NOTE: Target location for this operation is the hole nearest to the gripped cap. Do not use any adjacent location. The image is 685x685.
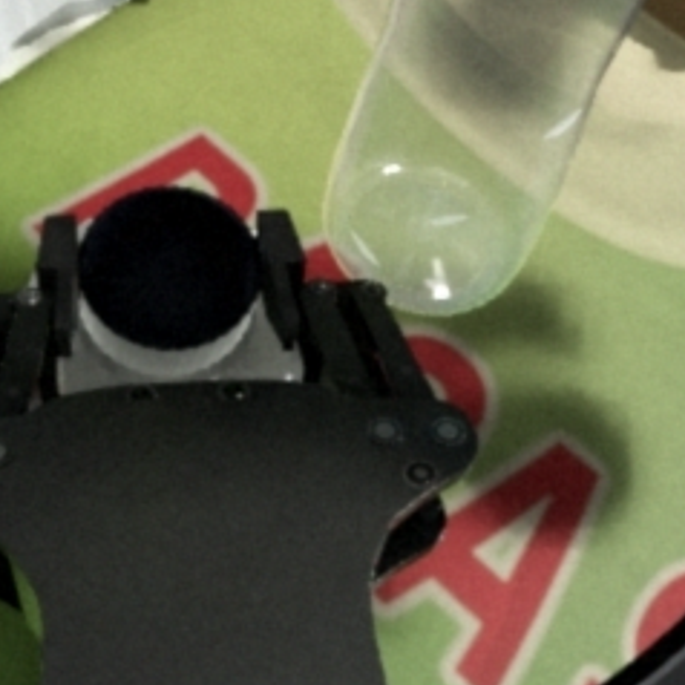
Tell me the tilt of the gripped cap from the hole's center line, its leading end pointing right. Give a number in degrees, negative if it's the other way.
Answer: -1
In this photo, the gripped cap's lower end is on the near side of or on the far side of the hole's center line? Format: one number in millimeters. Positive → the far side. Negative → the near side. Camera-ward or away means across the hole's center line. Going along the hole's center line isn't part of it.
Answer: -0.8
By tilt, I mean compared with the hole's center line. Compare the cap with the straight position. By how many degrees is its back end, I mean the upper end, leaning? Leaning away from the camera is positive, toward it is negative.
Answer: -10°
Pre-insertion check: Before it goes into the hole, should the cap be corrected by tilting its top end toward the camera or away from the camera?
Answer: Its top end should be tilted 10° away from the camera.
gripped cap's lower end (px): (165, 298)
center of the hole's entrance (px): (165, 308)
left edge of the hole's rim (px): (74, 299)
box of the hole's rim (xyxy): [73, 237, 255, 388]
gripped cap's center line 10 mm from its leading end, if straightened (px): (167, 274)
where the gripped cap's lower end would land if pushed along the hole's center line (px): (164, 311)
